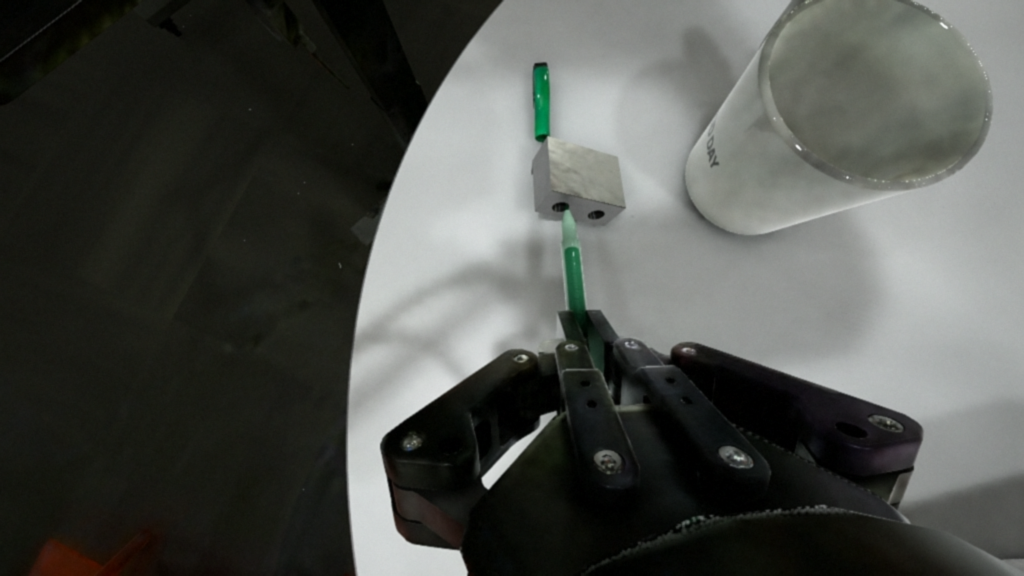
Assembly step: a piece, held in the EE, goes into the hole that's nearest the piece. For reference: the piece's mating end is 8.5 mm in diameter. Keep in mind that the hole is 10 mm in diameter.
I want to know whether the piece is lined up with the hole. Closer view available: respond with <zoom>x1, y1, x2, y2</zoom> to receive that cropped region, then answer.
<zoom>520, 190, 620, 290</zoom>
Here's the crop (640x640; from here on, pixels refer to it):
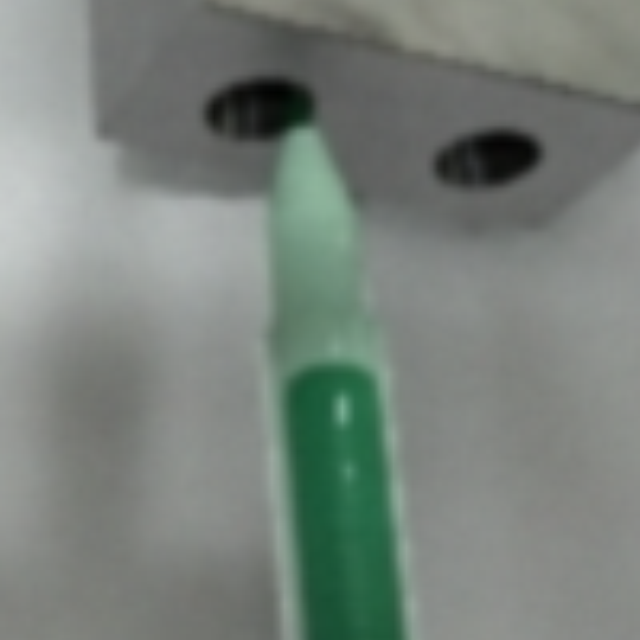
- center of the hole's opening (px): (259,110)
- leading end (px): (296,88)
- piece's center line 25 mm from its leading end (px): (321,338)
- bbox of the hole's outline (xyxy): [204, 77, 315, 141]
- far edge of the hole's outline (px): (262,140)
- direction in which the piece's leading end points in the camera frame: [-0.03, -0.93, 0.36]
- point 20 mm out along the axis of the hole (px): (275,306)

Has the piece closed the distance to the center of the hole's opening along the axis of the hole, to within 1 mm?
yes
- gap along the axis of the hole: 0 mm
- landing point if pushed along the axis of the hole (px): (296,86)
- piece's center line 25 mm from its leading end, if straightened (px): (318,338)

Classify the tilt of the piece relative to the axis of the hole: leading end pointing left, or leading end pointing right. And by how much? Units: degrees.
0°

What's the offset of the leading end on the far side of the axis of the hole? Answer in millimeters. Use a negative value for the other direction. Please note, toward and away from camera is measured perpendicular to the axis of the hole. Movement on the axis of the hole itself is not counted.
-3

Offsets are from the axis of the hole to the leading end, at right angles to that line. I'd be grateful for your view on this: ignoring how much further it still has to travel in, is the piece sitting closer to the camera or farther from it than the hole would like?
closer
